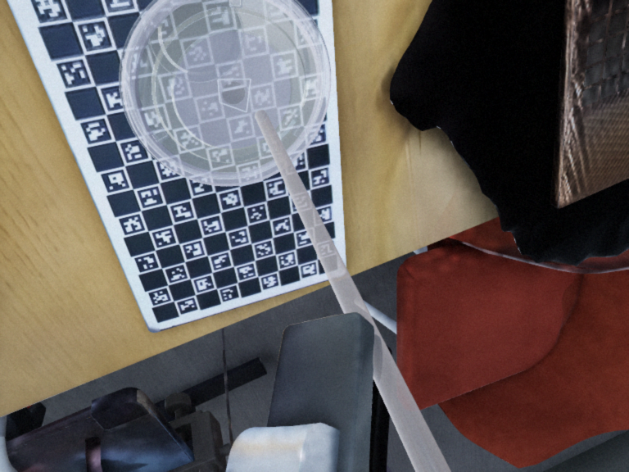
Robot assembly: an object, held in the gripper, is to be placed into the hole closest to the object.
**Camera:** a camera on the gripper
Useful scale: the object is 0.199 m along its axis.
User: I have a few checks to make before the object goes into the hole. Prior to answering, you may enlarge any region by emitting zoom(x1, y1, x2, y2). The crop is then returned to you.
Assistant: zoom(190, 60, 290, 160)
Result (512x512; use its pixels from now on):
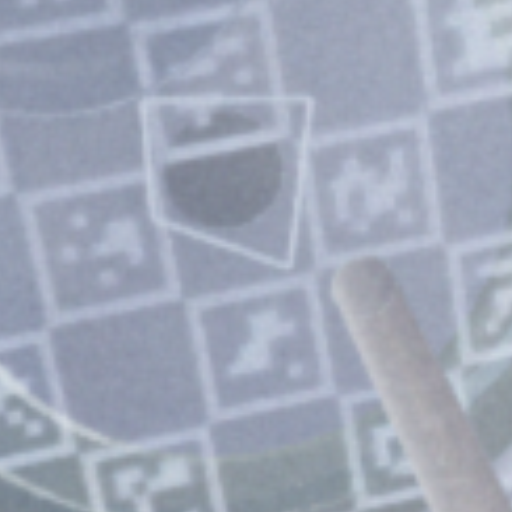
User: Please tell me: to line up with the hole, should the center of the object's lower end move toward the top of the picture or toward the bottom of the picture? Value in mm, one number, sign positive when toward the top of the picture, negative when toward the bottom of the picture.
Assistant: 6.5
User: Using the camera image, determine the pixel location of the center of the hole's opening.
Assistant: [242, 174]
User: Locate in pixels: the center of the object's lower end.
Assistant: [364, 286]
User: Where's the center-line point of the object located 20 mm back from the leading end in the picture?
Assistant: [406, 372]
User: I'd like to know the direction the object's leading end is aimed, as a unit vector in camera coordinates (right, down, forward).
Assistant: [-0.26, -0.56, 0.78]
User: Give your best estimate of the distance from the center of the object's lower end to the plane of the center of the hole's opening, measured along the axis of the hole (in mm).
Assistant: 14.6
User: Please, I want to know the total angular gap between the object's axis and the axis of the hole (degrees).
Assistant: 3
